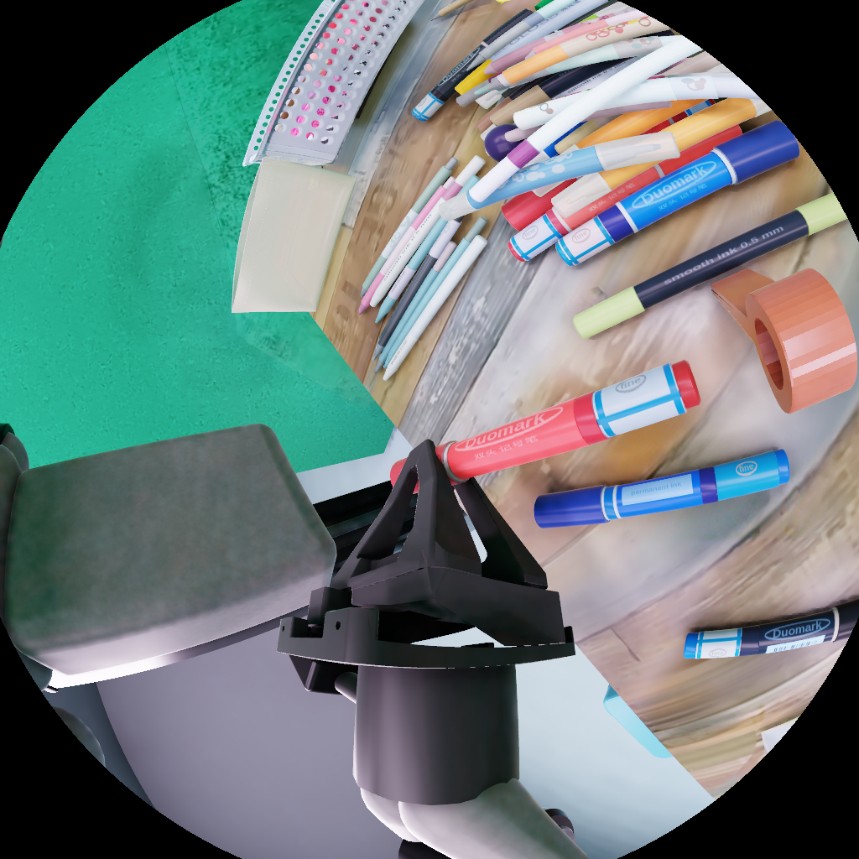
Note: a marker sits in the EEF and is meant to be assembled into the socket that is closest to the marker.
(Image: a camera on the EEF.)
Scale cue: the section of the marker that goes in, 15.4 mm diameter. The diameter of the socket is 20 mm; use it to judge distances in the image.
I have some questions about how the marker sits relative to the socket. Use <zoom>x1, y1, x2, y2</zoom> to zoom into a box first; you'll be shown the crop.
<zoom>490, 200, 830, 540</zoom>
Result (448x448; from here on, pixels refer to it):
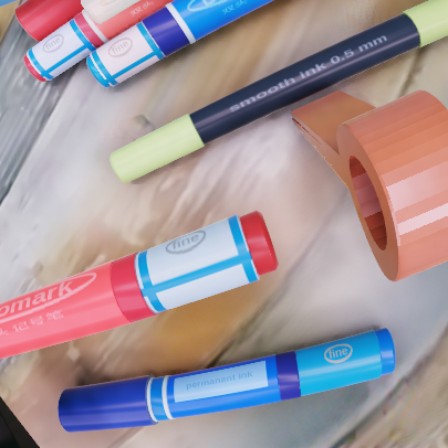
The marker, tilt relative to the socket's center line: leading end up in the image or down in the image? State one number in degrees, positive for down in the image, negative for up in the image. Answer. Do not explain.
0
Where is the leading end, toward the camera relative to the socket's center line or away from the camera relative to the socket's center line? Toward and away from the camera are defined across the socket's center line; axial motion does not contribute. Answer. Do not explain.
Away
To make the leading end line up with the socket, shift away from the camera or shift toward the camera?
Toward
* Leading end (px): (270, 238)
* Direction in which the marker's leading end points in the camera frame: [0.62, -0.28, -0.73]
